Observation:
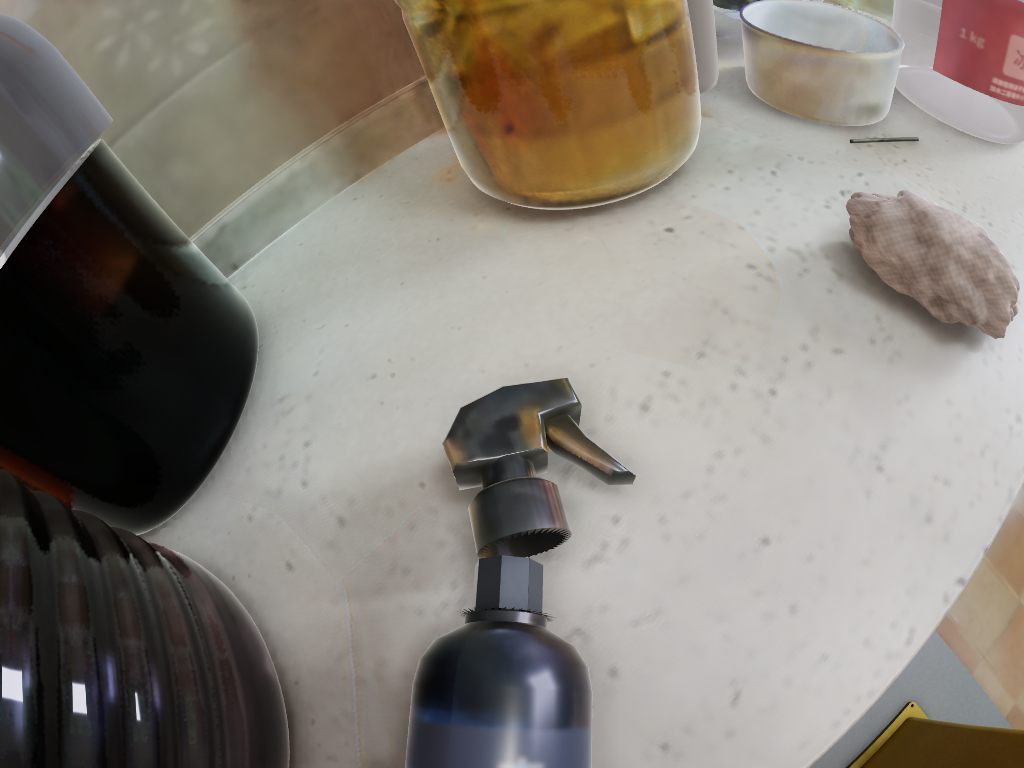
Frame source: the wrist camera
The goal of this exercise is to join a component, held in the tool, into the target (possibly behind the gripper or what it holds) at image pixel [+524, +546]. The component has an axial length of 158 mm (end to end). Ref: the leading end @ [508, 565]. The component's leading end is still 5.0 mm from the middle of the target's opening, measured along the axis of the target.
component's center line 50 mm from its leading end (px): [500, 730]
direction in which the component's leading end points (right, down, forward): [0.04, -0.78, 0.62]
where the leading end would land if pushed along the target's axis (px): [505, 550]
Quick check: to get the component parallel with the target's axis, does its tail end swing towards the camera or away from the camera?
away
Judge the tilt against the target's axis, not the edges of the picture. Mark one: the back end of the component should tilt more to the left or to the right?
right
